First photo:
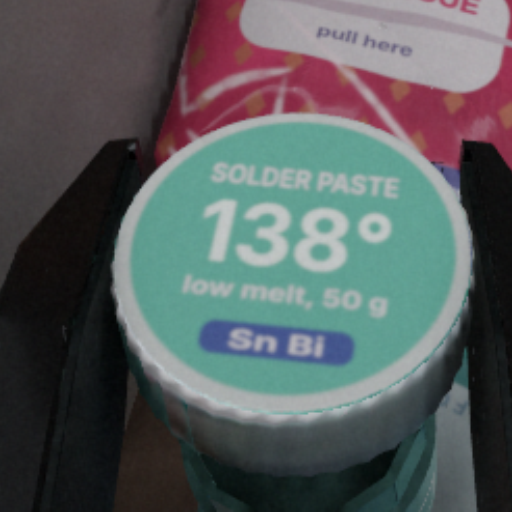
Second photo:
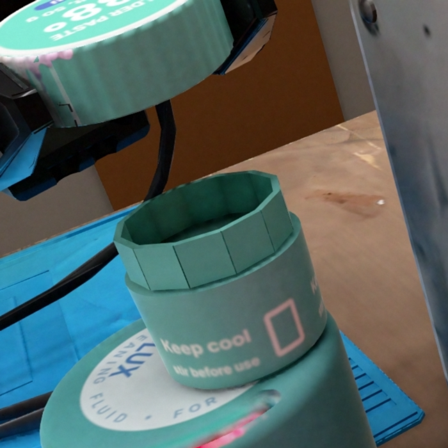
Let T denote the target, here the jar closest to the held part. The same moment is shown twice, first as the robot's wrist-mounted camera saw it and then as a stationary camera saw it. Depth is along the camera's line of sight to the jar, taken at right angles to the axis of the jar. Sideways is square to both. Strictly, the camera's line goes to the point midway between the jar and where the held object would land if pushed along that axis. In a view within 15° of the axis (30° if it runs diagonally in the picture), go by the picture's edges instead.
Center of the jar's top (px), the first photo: [299, 397]
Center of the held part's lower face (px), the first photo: [297, 309]
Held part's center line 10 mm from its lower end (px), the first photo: [294, 256]
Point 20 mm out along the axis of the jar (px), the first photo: [278, 333]
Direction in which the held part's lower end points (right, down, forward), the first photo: [0.01, 0.75, 0.66]
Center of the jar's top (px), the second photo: [197, 206]
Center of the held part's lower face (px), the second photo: [127, 73]
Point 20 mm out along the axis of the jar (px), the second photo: [159, 105]
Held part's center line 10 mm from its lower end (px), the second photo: [103, 17]
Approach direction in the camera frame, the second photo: [0.23, 0.87, 0.45]
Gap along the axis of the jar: 2.71 cm
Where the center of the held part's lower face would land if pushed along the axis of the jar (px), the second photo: [182, 213]
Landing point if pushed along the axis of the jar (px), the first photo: [323, 399]
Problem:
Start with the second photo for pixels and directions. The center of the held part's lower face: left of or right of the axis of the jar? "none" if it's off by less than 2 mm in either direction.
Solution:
Left
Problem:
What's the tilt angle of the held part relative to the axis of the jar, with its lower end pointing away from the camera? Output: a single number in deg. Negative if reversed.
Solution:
9
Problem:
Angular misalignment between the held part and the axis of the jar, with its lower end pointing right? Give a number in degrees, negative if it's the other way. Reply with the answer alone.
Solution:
2
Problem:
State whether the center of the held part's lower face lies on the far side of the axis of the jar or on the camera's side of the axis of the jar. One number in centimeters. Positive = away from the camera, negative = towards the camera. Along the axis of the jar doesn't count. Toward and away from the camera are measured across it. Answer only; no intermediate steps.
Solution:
-0.06
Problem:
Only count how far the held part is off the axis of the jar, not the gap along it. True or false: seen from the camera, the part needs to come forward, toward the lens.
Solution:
False
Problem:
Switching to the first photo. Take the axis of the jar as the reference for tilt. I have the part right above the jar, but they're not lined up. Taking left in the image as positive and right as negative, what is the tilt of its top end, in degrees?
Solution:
-7°
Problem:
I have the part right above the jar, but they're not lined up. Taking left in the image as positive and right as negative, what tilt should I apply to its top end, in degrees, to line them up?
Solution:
7°
